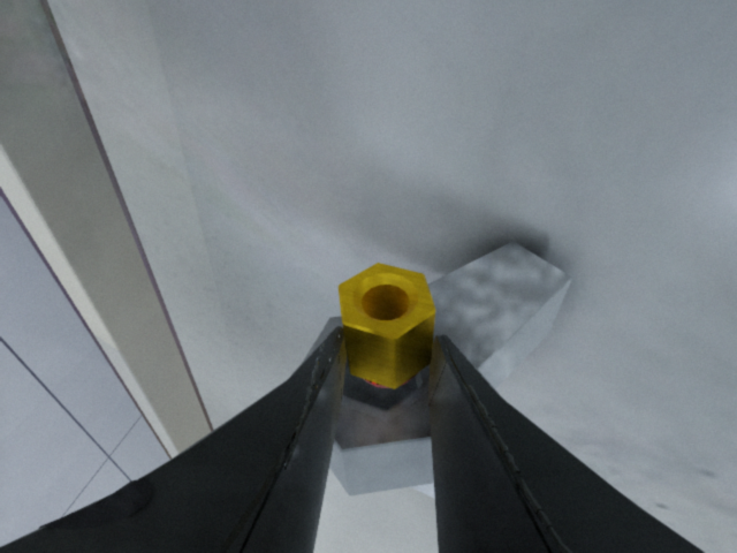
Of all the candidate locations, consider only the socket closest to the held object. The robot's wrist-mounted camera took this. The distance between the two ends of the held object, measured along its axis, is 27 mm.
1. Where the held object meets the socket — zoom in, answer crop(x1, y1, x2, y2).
crop(310, 270, 500, 460)
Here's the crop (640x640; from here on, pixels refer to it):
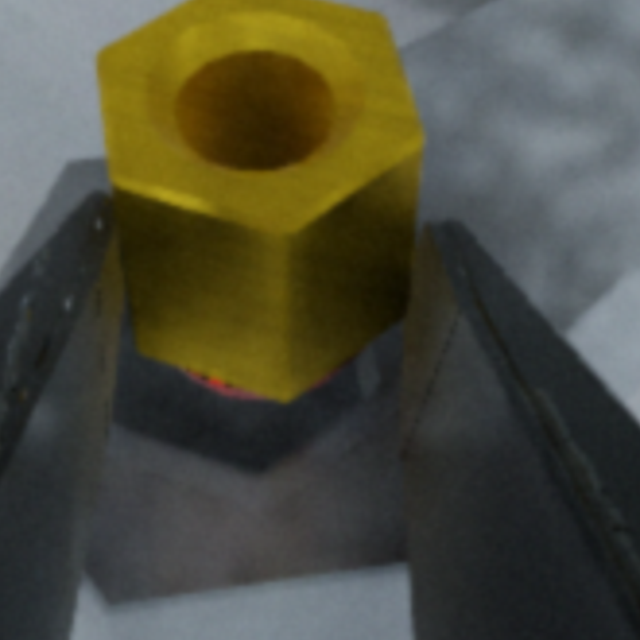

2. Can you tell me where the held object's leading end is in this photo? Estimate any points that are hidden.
(261, 305)

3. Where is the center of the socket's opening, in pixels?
(233, 335)

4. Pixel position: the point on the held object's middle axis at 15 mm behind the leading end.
(257, 194)

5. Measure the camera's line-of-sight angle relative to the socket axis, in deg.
33

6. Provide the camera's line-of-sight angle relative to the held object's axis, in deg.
34

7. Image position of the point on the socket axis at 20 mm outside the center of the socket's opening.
(229, 193)

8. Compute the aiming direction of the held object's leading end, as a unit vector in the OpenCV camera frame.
[0.05, 0.71, 0.71]

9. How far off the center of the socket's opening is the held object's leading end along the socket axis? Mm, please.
7.3 mm

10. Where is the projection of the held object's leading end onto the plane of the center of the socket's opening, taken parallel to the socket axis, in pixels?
(261, 353)

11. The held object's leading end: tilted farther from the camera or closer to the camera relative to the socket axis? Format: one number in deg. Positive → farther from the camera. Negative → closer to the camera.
1

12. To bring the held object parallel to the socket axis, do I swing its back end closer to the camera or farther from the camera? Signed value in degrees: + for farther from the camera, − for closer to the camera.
1

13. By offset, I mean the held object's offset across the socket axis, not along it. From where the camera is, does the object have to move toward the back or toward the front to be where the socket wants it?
back

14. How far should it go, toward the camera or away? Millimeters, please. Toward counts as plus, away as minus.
-1.9 mm
